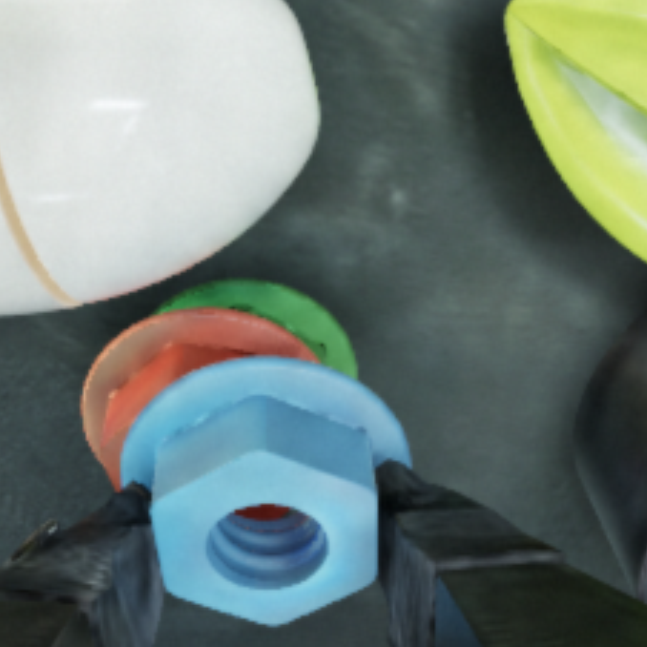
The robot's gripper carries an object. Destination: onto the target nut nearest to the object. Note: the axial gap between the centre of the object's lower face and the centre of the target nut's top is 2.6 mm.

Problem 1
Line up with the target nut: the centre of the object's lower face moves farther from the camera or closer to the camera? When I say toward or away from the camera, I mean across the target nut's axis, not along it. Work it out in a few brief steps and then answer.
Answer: Leading end at (265, 473), target nut at (206, 476)
Gap along the axis ≈ 2.6 mm
Pushed straight on, it lands at (265, 459)
Its miss has a component of 17.7 px closer to the camera
Scale that way ≈ 6.18 px/mm
Offset = 17.7 / 6.18 = 2.9 mm
=> Farther
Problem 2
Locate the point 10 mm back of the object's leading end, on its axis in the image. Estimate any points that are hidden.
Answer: (266, 529)
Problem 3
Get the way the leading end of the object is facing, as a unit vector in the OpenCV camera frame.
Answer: [-0.02, -0.33, 0.94]
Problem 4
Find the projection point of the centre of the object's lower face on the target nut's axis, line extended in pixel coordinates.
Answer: (205, 489)
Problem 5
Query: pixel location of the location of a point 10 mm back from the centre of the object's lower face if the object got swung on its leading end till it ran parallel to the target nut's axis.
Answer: (267, 530)
